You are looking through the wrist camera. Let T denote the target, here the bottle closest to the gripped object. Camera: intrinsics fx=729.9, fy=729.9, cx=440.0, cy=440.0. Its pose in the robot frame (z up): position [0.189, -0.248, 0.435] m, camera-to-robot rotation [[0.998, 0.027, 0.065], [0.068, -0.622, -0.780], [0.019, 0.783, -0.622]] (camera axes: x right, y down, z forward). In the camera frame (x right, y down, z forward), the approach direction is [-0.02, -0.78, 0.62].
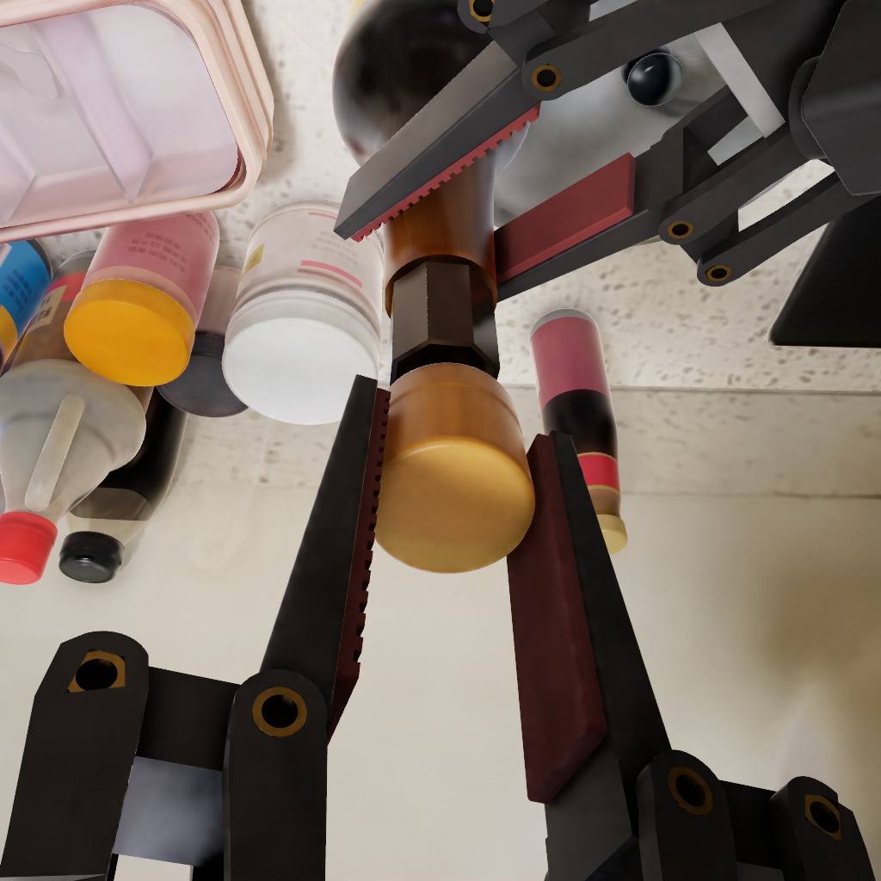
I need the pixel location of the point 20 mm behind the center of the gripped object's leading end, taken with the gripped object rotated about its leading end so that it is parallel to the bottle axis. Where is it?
[448, 497]
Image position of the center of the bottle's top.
[443, 380]
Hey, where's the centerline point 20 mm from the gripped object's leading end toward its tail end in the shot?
[448, 476]
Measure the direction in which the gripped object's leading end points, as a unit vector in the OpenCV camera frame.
[-0.02, -0.54, 0.84]
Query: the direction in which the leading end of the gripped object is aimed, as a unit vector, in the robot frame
[0.02, -0.32, -0.95]
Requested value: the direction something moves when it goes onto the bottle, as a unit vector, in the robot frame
[0.00, 0.00, -1.00]
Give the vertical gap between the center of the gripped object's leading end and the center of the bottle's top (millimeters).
16
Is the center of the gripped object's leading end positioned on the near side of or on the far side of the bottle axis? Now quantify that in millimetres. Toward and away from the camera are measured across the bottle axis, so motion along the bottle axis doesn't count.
2 mm to the near side
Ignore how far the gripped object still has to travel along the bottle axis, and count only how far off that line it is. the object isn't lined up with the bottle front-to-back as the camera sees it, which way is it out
forward, toward the camera
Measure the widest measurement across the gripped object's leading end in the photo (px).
143
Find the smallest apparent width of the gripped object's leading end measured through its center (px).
121
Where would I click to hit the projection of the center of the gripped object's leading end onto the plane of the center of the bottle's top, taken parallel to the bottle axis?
[444, 374]
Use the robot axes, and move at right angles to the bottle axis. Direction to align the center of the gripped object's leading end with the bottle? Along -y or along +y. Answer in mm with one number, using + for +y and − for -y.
-2
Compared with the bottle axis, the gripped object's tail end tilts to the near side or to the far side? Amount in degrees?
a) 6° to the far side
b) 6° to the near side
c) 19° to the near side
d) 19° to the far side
c
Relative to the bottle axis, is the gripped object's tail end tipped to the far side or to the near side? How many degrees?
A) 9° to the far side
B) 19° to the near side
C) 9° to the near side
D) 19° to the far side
B
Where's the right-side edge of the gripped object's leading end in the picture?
[517, 423]
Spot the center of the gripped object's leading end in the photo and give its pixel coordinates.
[445, 425]
